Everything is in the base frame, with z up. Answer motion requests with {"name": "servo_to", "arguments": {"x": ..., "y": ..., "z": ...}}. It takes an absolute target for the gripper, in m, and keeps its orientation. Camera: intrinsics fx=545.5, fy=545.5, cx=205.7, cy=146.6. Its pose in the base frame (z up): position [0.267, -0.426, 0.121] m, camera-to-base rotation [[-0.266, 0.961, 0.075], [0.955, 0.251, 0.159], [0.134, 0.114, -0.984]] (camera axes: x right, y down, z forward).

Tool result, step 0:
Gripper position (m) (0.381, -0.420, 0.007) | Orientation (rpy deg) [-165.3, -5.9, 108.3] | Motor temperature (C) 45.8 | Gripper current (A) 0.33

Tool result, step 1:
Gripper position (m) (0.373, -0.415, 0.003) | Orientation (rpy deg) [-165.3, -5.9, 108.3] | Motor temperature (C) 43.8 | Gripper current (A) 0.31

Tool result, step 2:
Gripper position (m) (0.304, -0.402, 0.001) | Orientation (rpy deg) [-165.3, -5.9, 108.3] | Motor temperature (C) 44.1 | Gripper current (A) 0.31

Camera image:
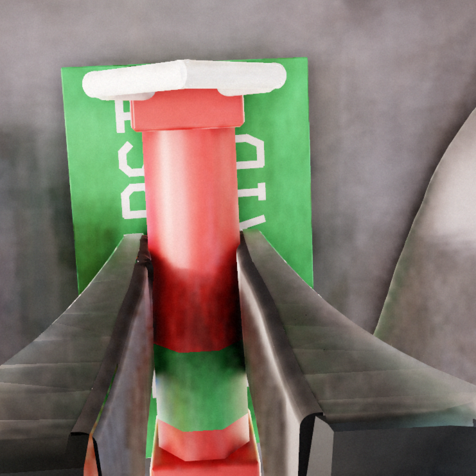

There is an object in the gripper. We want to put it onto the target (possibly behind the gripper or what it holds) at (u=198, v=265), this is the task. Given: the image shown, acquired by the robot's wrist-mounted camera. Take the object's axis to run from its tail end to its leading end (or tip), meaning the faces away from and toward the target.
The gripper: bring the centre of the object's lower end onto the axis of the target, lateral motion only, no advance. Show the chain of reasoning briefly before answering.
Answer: Now at (0.304, -0.402, 0.001)
Move by (0.000, 0.001, 0.000)
x: 0.304 + 0.000 = 0.304
y: -0.402 + 0.001 = -0.401
z: 0.001 + 0.000 = 0.001
Final answer: {"name": "servo_to", "arguments": {"x": 0.304, "y": -0.401, "z": 0.001}}
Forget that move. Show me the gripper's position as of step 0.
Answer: (0.381, -0.420, 0.007)
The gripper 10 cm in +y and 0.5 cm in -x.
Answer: {"name": "servo_to", "arguments": {"x": 0.299, "y": -0.302, "z": 0.001}}
